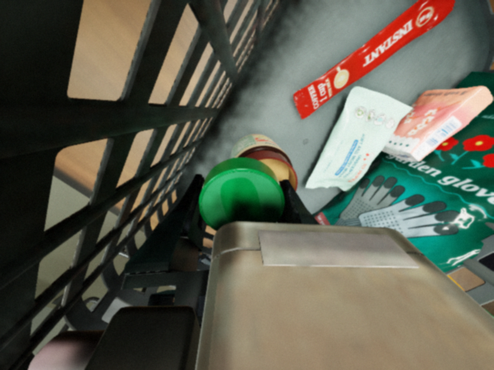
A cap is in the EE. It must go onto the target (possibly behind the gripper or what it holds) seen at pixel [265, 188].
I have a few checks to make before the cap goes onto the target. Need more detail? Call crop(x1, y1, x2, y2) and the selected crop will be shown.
crop(170, 90, 350, 270)
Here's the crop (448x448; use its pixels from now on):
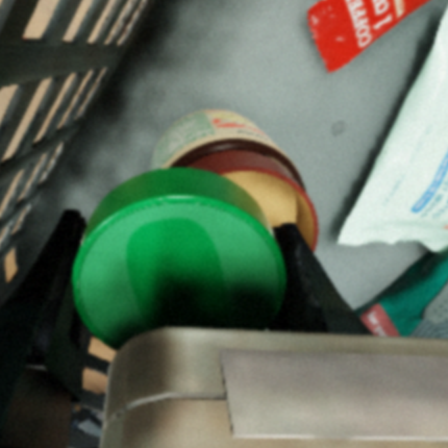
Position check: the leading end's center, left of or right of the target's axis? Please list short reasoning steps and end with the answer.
Leading end at (179, 257), target at (238, 244)
Gap along the axis ≈ 2.8 mm
Pushed straight on, it lands at (178, 253)
Its miss has a component of 60.1 px left
Scale that way ≈ 2.76 px/mm
Offset = 60.1 / 2.76 = 21.8 mm
Final answer: Left
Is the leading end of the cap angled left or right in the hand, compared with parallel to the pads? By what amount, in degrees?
0°
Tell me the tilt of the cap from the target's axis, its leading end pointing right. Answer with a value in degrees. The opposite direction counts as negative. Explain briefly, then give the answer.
Leading end at (179, 257)
20 mm back along its center line: (180, 292)
If it were straight, that would be at (182, 291)
The difference has a component of 2.4 px left
At about 3.21 px/mm, that's 2.4 / 3.21 = 0.7 mm
Its rear end leans asin(0.7 / 20) = 2° that way, so its leading end points right
Final answer: 2
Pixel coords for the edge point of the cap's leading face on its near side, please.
(154, 169)
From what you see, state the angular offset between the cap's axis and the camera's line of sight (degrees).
33
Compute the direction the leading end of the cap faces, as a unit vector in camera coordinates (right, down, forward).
[-0.05, -0.50, 0.86]
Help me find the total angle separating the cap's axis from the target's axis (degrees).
2
